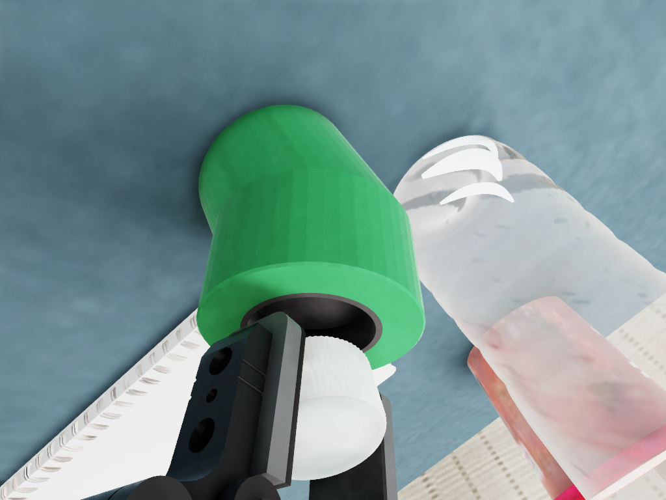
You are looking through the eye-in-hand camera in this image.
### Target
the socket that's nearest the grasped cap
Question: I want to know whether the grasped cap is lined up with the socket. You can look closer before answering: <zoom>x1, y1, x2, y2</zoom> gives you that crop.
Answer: <zoom>240, 260, 480, 500</zoom>
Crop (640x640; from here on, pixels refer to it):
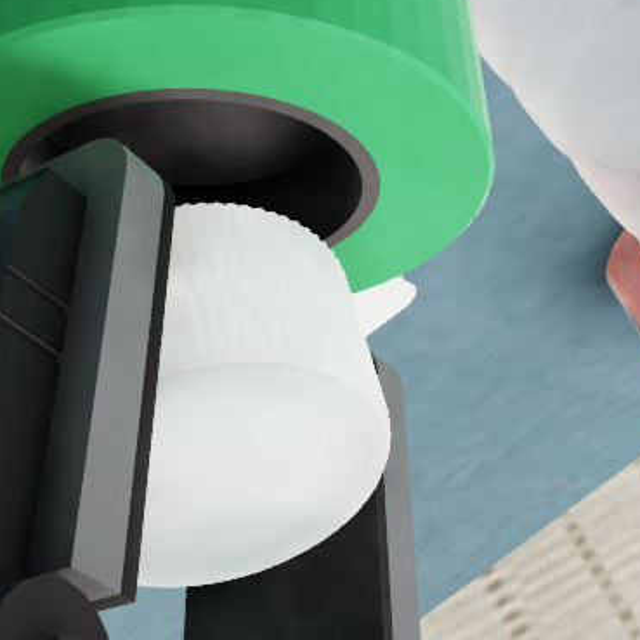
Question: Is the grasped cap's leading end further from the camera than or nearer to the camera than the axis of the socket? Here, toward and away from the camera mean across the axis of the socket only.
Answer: Further
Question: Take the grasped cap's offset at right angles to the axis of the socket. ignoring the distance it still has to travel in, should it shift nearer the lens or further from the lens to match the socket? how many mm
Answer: nearer the lens, 3 mm
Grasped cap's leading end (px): (184,324)
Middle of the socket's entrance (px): (191,193)
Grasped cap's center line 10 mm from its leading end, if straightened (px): (181,427)
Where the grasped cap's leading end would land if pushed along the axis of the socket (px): (187,210)
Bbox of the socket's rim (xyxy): [18, 100, 362, 269]
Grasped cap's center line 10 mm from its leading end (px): (200,410)
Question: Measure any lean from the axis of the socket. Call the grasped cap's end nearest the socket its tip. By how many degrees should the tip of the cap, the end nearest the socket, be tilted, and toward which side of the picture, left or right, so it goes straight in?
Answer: 10° to the right
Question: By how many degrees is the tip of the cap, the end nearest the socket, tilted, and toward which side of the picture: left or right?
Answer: 10° to the left
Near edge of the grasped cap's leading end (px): (177,202)
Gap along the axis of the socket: 12 mm
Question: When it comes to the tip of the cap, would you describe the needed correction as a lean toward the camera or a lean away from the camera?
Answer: Toward
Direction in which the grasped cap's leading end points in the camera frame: [-0.19, -0.55, 0.81]
